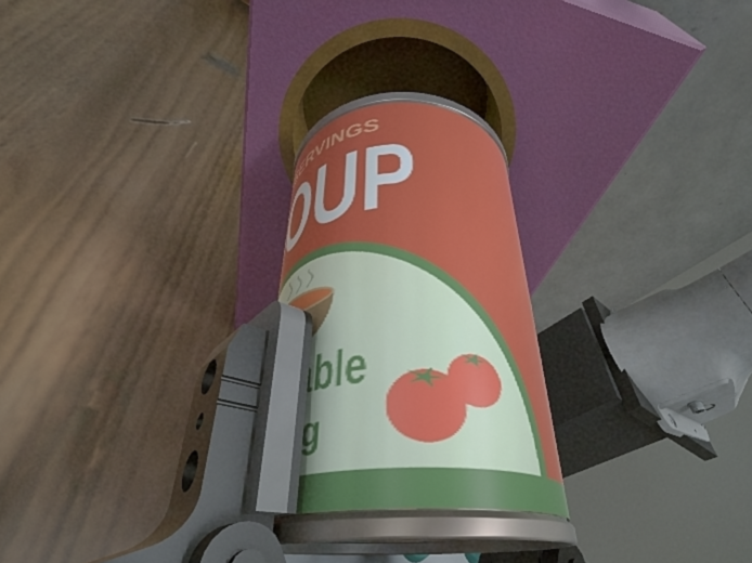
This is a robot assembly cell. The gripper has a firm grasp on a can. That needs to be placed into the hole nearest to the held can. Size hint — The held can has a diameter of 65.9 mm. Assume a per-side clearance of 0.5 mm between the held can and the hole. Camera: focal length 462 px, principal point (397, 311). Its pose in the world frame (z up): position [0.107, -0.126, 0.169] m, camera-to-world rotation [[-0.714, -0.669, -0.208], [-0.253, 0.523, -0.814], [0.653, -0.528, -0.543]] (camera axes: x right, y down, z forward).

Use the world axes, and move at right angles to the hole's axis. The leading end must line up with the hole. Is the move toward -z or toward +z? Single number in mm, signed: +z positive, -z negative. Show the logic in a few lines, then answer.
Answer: Move to the right ≈ -0.2 mm, along [-0.66, -0.27, 0.70]
Move further from the camera ≈ -4.9 mm, along [-0.65, -0.26, -0.72]
z: -0.2 × 0.7 + -4.9 × -0.72 = 3.4 mm
Answer: 3.4

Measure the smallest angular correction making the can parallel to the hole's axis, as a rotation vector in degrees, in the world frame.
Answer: [10, 4, -8]

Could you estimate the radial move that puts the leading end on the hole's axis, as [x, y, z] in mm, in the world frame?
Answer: [3.3, 1.3, 3.4]

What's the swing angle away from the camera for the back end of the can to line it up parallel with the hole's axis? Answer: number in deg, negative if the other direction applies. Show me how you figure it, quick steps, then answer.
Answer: If it were straight, the can would be seen about 32° from end-on
It's seen about 45° from end-on
Its back end leans 45 - 32 = 13° further from the camera, so its leading end points nearer to the camera
Answer: -13

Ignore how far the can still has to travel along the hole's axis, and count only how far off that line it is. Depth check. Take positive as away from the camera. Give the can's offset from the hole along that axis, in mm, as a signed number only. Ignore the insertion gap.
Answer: +4.9

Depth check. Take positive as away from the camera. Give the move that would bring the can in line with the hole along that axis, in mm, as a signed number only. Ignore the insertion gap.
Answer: -4.9
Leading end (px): (400, 186)
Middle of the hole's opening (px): (397, 151)
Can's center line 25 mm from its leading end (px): (402, 250)
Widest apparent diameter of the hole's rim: 209 px
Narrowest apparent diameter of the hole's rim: 196 px
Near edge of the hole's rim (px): (390, 37)
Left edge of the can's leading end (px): (296, 191)
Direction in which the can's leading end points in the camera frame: [-0.01, -0.87, 0.49]
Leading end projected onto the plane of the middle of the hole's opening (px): (399, 165)
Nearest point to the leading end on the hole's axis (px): (399, 172)
